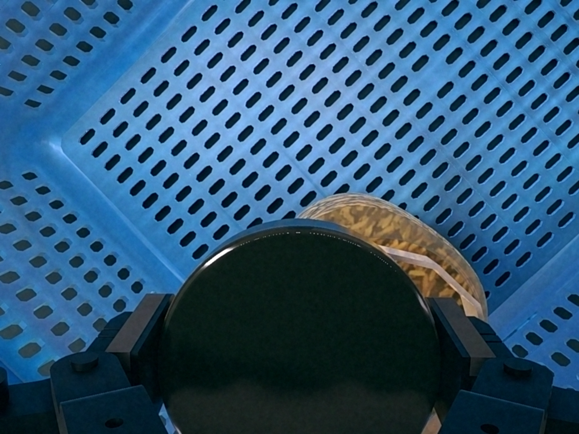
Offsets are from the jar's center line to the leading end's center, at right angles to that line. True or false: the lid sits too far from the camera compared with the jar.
False
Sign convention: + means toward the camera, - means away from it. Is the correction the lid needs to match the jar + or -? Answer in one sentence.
The correction is -.
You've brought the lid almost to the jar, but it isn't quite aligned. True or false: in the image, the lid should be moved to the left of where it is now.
False
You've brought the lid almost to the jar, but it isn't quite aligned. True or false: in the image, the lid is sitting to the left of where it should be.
True
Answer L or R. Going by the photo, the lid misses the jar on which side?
L
